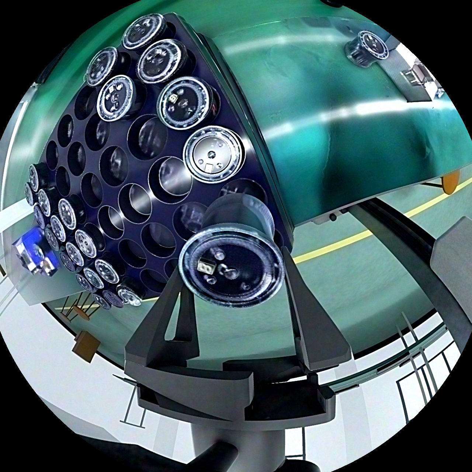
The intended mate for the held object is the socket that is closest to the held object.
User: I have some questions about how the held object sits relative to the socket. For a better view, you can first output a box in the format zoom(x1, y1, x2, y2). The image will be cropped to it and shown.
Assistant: zoom(130, 160, 310, 340)
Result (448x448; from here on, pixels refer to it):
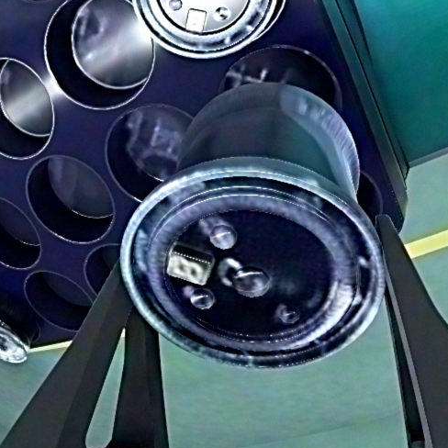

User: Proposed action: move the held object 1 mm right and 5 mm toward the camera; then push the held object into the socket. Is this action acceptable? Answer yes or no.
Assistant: No. That move goes the wrong way. Shift the held object 1 mm right and 5 mm away from the camera. Then slide it straight in.

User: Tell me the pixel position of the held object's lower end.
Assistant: [268, 165]

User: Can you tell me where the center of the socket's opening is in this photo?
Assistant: [277, 107]

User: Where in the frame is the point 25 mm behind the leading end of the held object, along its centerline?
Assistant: [263, 197]

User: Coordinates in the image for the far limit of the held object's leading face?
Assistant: [260, 236]

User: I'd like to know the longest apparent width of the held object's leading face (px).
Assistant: 174 px

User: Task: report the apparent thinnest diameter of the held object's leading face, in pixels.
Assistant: 154 px

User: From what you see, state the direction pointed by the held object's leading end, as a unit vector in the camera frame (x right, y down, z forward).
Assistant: [0.08, -0.50, 0.86]

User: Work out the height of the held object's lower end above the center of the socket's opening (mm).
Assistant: 87 mm

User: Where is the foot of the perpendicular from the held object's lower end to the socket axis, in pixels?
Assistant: [269, 177]

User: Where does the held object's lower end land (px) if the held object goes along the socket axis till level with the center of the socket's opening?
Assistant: [277, 98]
